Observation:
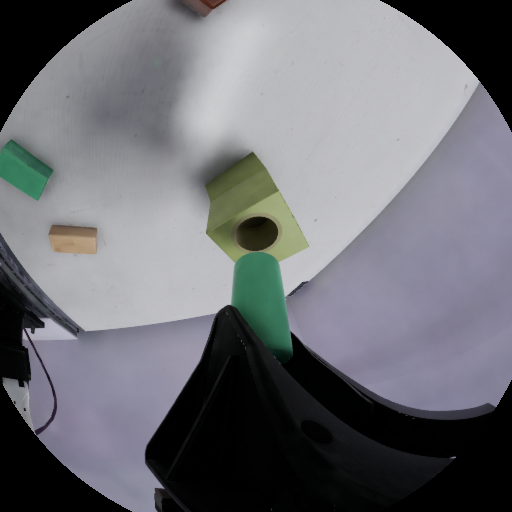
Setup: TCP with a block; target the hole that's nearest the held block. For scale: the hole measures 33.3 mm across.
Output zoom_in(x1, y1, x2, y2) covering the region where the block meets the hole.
zoom_in(160, 170, 360, 370)
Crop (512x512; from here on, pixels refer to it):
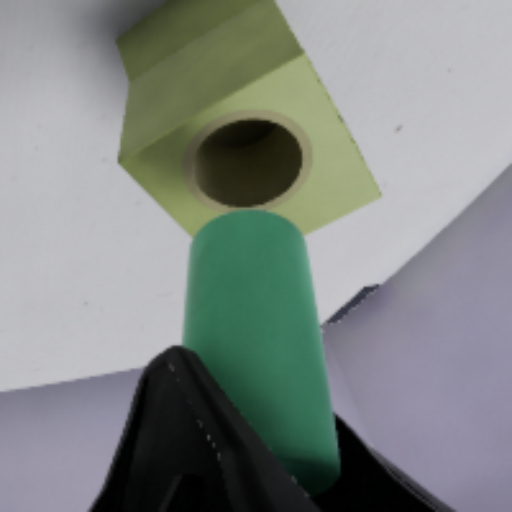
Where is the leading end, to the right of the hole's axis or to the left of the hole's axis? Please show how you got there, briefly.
Leading end at (247, 251), hole at (248, 166)
Gap along the axis ≈ 31.4 mm
Pushed straight in, it lands at (235, 177)
Its miss has a component of 15.1 px to the left
Scale that way ≈ 3.31 px/mm
Offset = 15.1 / 3.31 = 4.6 mm
Answer: left
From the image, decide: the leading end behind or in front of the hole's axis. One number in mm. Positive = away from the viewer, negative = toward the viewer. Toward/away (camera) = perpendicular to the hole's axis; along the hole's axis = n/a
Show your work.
Leading end at (247, 251), hole at (248, 166)
Gap along the axis ≈ 31.4 mm
Pushed straight in, it lands at (235, 177)
Its miss has a component of 8.8 px away from the viewer
Scale that way ≈ 2.62 px/mm
Offset = 8.8 / 2.62 = 3.4 mm
Answer: 3.4
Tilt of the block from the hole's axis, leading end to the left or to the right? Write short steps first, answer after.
Leading end at (247, 251)
30 mm back along its center line: (251, 347)
If it were straight, that would be at (264, 350)
The difference has a component of 12.1 px to the left
At about 4.59 px/mm, that's 12.1 / 4.59 = 2.6 mm
Its tail end leans asin(2.6 / 30) = 5° that way, so its leading end points to the right
Answer: right
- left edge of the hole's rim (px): (193, 176)
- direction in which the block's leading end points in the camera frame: [-0.02, -0.64, 0.77]
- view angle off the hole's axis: 37°
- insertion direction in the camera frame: [-0.12, -0.67, 0.73]
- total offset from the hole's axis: 5.7 mm
